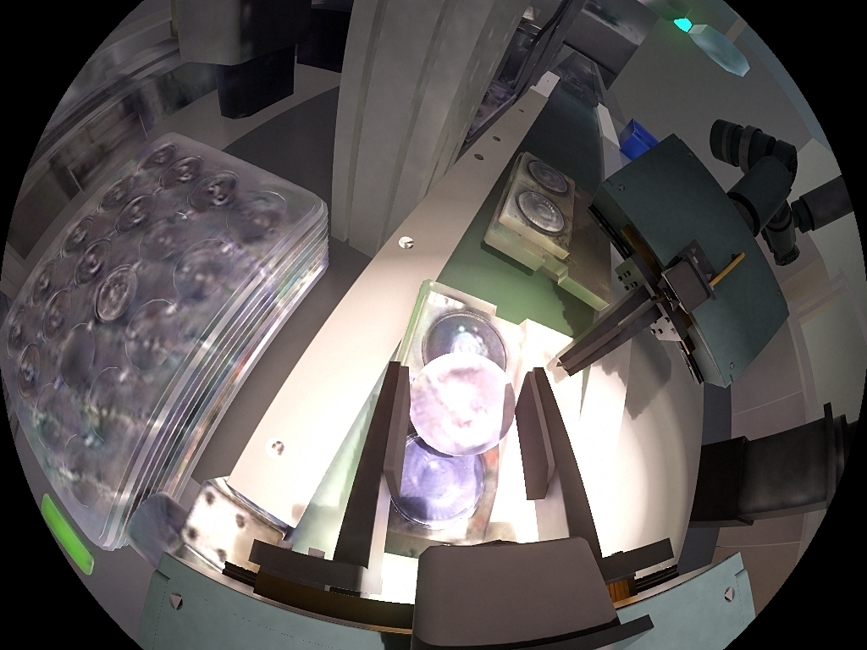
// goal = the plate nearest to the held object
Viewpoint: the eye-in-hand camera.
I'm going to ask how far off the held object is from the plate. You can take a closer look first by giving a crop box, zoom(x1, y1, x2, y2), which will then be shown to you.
zoom(170, 210, 610, 650)
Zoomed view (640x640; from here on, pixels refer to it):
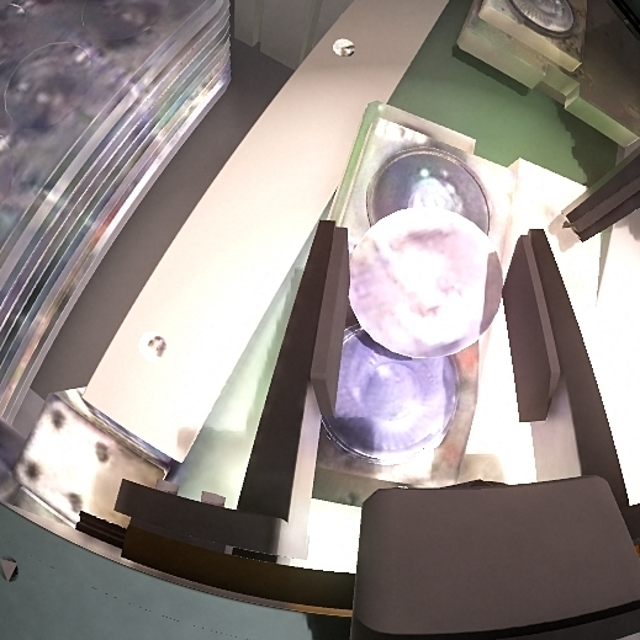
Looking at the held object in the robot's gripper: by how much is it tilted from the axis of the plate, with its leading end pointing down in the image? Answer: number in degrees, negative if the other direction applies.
8
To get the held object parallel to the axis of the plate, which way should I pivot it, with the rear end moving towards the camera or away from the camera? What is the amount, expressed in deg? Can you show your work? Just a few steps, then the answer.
Leading end at [426, 280]
10 mm back along its center line: [429, 272]
If it were straight, that would be at [440, 274]
The difference has a component of 8.6 px towards the camera
At about 3.45 px/mm, that's 8.6 / 3.45 = 2.5 mm
Its rear end leans asin(2.5 / 10) = 14° that way, so its leading end points away from the camera
Final answer: away, 14 degrees
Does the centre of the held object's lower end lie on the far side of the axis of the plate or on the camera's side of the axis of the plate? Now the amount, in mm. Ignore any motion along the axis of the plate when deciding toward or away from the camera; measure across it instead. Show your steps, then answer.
Leading end at [426, 280], plate at [415, 298]
Gap along the axis ≈ 22.6 mm
Pushed straight on, it lands at [401, 290]
Its miss has a component of 9.9 px towards the camera
Scale that way ≈ 2.81 px/mm
Offset = 9.9 / 2.81 = 3.5 mm
Final answer: camera's side, 3.5 mm
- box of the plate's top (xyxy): [270, 114, 517, 490]
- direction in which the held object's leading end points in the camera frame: [0.01, 0.44, 0.90]
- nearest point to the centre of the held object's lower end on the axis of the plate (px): [442, 289]
